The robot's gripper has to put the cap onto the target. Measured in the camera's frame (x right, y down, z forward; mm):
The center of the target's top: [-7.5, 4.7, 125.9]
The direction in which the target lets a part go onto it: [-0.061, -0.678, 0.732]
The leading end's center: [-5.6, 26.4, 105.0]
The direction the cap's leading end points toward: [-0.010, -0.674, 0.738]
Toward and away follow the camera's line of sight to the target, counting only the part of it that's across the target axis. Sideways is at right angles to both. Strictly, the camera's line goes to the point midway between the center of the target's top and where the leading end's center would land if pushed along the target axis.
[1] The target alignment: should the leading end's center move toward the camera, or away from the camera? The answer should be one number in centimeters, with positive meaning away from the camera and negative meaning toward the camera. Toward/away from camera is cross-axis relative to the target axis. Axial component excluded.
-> -0.18
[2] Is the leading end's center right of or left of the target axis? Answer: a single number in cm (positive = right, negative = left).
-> 0.01
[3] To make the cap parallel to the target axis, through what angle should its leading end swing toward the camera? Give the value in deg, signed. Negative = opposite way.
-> 0
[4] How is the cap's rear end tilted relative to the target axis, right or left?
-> left
